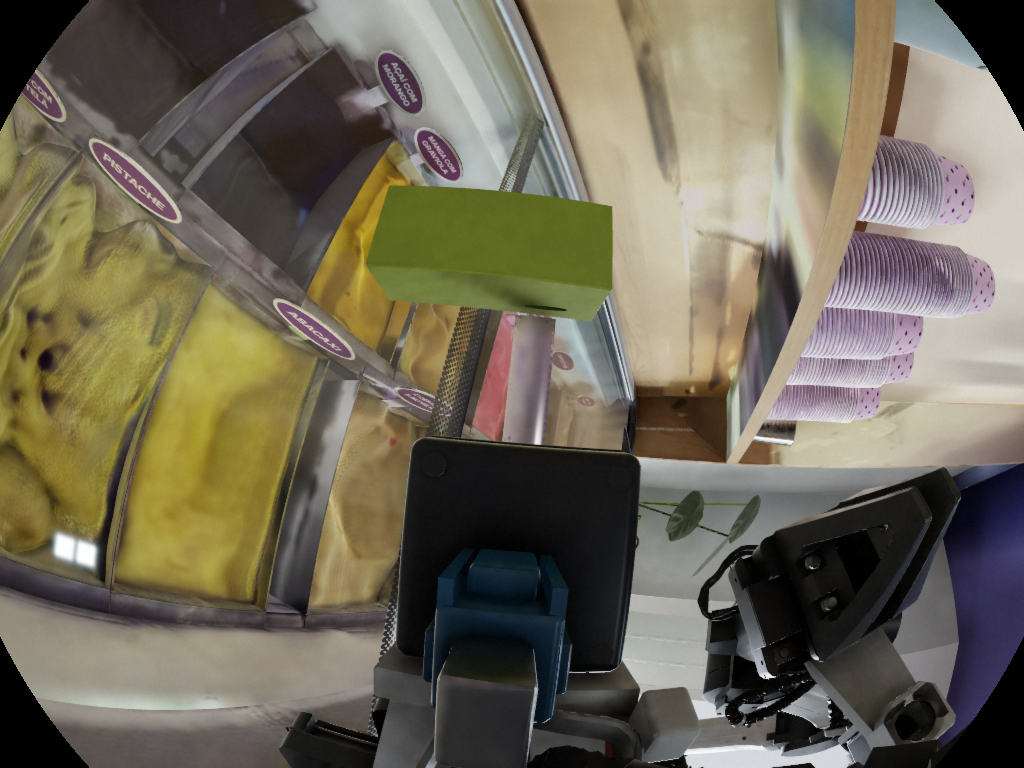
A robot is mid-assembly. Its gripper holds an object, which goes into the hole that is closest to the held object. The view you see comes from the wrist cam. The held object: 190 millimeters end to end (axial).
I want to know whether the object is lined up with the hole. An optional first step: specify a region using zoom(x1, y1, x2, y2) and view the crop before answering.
zoom(450, 240, 680, 470)
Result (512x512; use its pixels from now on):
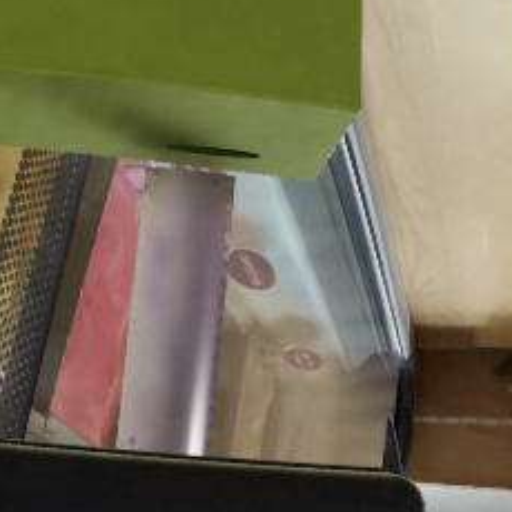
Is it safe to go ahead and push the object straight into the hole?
No. Tilt the object's back end 5° towards the camera, pivoting on its leading end. Move the object 3.8 mm right and 3.4 mm towards the camera. Then guide it straight in.
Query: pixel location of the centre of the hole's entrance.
(213, 151)
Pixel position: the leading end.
(190, 172)
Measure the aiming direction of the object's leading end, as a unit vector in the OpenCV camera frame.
[0.10, -0.99, 0.10]
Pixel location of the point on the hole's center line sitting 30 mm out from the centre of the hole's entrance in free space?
(198, 315)
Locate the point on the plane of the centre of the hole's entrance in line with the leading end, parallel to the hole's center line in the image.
(192, 156)
